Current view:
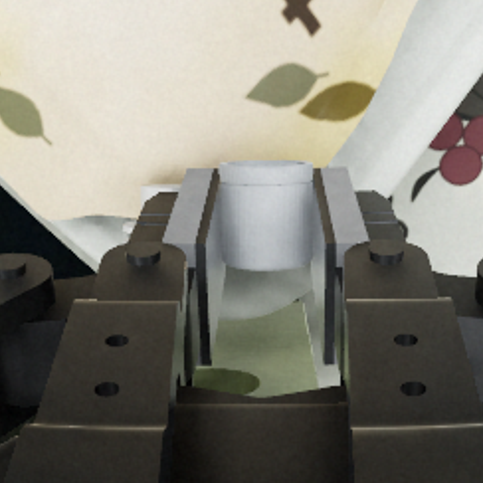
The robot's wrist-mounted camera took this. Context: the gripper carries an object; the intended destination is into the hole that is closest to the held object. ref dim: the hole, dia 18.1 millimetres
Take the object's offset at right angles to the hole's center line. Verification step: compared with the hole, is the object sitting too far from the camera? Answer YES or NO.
YES
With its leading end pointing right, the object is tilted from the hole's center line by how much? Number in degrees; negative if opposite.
0
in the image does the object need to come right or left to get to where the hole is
left
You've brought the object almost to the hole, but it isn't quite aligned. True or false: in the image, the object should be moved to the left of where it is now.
True
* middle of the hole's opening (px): [211, 382]
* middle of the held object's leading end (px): [267, 263]
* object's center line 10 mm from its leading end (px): [266, 210]
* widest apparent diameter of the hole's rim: 98 px
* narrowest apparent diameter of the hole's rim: 31 px
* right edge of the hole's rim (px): [260, 382]
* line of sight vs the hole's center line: 71°
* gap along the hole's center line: 22.7 mm
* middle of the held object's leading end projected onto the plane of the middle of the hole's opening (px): [268, 376]
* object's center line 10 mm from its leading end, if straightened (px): [266, 210]
